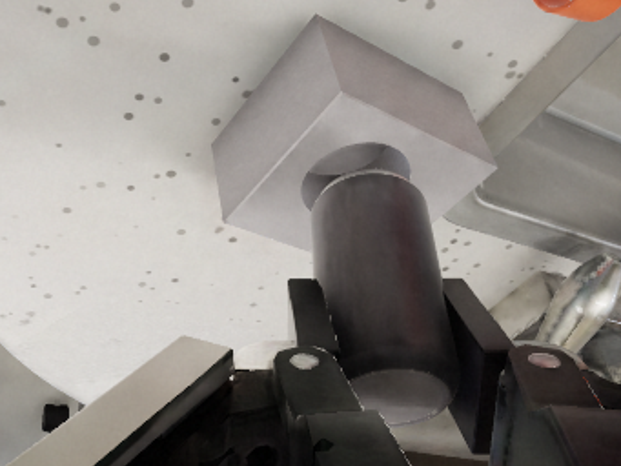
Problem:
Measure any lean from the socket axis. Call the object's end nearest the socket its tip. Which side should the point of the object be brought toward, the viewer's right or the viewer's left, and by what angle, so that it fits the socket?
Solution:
The viewer's left, 7.1°
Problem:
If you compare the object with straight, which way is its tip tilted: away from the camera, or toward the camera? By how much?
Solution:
Away from the camera, 5.7 degrees
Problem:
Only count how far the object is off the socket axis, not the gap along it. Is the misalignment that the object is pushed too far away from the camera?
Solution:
No
